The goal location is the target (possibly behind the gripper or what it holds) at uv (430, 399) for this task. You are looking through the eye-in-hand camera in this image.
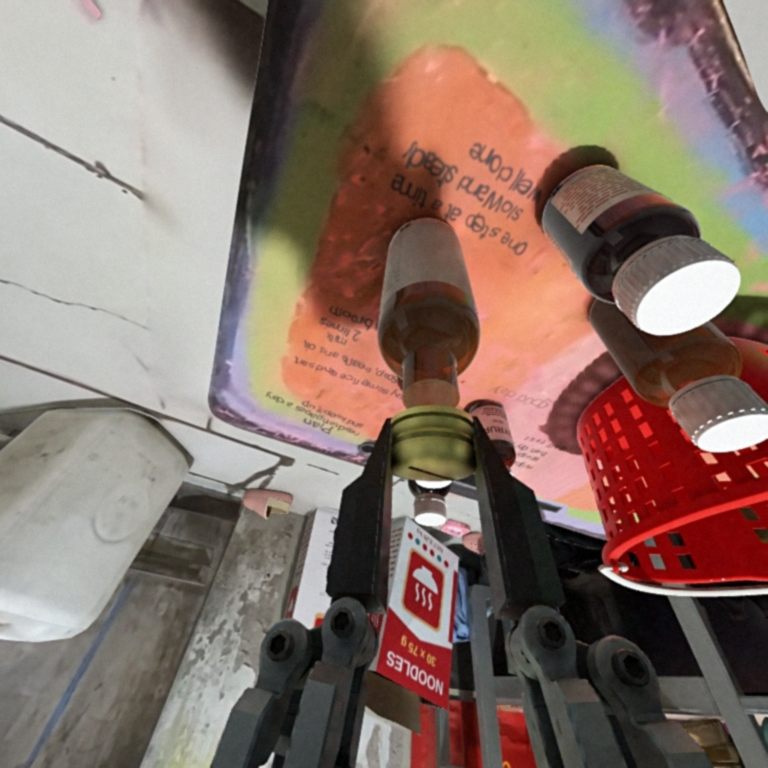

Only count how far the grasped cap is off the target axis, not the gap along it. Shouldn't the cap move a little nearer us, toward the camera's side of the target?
Yes
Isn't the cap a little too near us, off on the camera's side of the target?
No
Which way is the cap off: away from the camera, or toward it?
away
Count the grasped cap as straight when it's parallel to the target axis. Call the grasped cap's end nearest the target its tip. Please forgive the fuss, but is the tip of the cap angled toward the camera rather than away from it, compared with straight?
Yes
